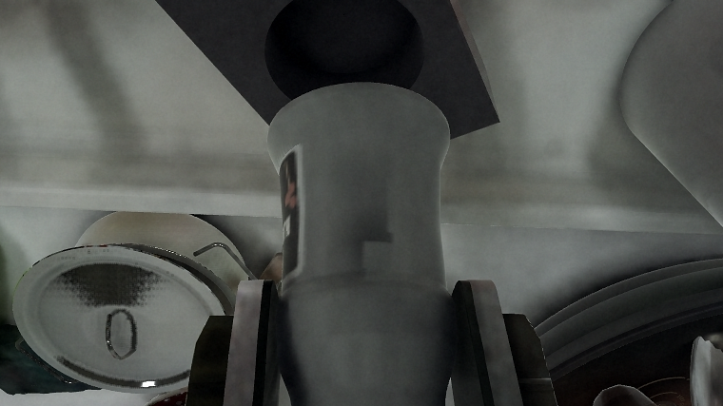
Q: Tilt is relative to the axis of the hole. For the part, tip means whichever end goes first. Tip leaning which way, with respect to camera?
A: Toward the camera.
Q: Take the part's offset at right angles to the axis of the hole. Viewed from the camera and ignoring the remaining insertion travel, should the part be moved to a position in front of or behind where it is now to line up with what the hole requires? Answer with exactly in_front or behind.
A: behind
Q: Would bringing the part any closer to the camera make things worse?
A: Yes
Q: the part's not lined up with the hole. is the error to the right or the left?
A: to the right
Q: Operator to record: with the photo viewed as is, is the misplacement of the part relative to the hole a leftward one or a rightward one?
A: Rightward
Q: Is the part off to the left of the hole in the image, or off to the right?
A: It's off to the right.
